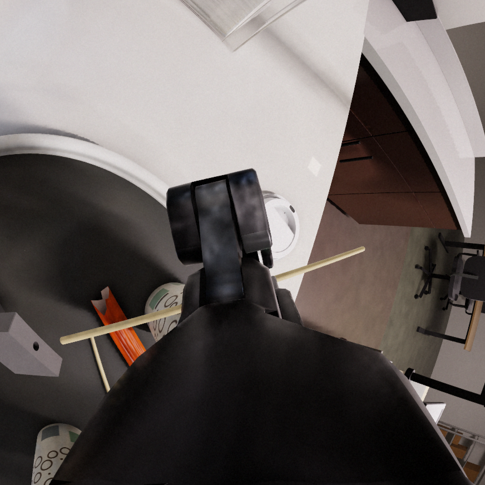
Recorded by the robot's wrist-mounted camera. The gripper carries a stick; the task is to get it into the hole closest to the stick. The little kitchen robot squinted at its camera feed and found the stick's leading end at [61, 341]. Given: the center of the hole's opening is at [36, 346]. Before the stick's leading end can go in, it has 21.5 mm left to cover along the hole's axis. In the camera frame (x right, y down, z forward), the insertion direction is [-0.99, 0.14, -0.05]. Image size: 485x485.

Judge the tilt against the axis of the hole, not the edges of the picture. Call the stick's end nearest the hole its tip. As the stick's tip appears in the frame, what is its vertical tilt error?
Tip tilted down
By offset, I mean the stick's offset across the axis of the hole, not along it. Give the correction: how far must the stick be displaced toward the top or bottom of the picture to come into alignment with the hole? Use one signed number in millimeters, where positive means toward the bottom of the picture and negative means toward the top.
+3.2 mm
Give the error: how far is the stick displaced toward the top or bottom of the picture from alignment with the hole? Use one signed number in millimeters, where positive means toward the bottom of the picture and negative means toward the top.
-3.2 mm
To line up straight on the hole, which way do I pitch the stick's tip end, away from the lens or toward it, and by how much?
Away from the lens, 9.8°
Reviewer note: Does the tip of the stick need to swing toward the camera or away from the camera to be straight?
The tip needs to swing 9.8° away from the camera.
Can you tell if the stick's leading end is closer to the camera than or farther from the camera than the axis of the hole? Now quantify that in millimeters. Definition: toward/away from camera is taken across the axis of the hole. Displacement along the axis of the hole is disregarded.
1.4 mm farther
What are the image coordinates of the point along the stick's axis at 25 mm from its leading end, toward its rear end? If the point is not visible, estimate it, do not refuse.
[95, 332]
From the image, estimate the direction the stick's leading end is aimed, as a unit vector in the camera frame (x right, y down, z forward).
[-0.93, 0.26, -0.26]
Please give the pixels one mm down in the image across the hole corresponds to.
1.5
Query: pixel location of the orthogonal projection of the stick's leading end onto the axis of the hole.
[60, 346]
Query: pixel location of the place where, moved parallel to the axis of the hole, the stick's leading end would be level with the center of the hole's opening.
[37, 341]
